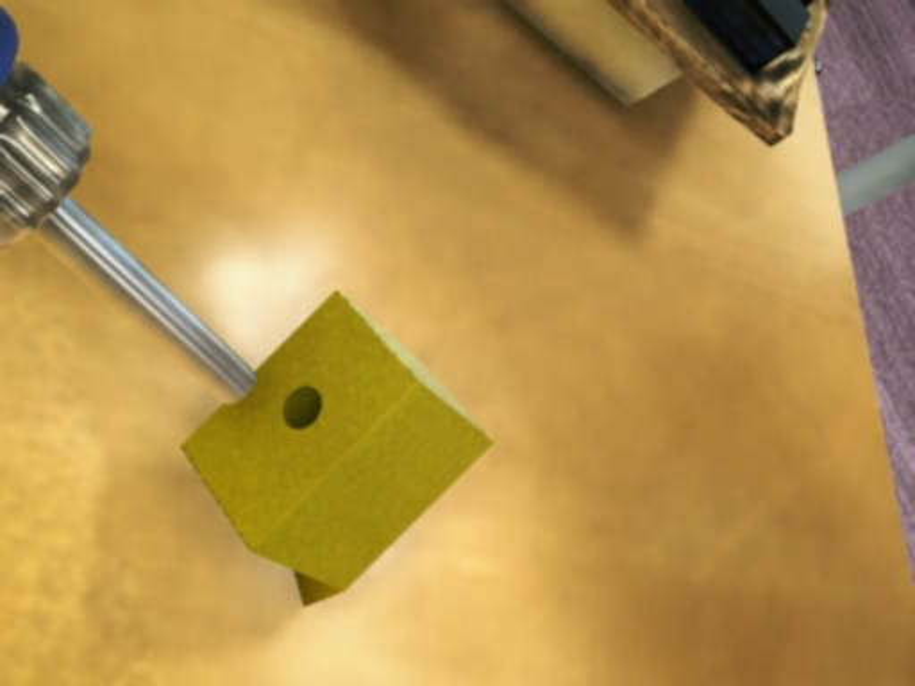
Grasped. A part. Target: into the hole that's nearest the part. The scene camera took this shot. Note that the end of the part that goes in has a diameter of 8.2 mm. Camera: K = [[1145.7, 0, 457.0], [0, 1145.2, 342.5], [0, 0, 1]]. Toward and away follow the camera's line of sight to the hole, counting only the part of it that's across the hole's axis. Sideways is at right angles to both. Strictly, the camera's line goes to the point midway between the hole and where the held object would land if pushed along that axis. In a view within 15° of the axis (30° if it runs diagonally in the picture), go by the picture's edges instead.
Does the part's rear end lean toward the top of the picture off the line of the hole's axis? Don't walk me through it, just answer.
yes
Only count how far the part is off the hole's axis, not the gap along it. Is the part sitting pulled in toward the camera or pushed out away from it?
Pulled in toward the camera, 7 mm.
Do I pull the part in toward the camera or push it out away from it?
Push it out away from the camera, 7 mm.
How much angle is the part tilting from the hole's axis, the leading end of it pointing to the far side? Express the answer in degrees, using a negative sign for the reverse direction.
-11
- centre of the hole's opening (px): (302, 407)
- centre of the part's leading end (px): (237, 386)
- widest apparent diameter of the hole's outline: 46 px
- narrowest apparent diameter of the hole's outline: 36 px
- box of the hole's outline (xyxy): [282, 386, 322, 429]
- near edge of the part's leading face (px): (249, 393)
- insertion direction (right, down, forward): [0.42, 0.39, 0.82]
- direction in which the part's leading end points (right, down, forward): [0.47, 0.57, 0.67]
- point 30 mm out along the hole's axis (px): (211, 349)
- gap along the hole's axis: 27 mm
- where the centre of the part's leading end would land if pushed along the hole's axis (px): (316, 435)
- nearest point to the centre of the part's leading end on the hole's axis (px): (223, 356)
